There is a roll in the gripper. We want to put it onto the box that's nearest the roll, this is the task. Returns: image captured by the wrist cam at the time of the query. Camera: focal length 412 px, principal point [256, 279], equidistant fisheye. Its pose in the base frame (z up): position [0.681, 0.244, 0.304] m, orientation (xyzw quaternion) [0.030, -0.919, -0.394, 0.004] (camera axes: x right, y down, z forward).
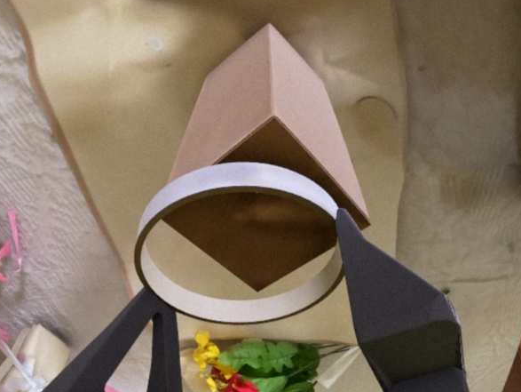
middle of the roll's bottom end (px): [241, 245]
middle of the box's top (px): [264, 218]
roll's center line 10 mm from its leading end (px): [242, 265]
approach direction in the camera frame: [0.02, -0.72, 0.69]
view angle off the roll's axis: 48°
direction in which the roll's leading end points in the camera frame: [-0.04, -0.80, 0.60]
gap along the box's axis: 9.1 mm
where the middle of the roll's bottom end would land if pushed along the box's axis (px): [242, 231]
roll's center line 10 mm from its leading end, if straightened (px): [240, 263]
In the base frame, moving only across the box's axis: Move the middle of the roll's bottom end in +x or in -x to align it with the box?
-x
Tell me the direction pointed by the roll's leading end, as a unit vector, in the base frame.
[0.06, -0.11, -0.99]
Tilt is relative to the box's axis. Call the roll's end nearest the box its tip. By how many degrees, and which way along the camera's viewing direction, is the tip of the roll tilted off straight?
6° toward the camera
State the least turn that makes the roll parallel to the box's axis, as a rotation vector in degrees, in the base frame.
[6, 4, 0]
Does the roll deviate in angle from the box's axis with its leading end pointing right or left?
left
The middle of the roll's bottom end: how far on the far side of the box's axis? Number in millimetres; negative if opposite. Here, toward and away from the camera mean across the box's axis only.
6.6
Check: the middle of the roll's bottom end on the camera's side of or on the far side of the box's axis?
far side
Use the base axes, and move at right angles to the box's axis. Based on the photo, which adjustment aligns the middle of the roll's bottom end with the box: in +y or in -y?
-y
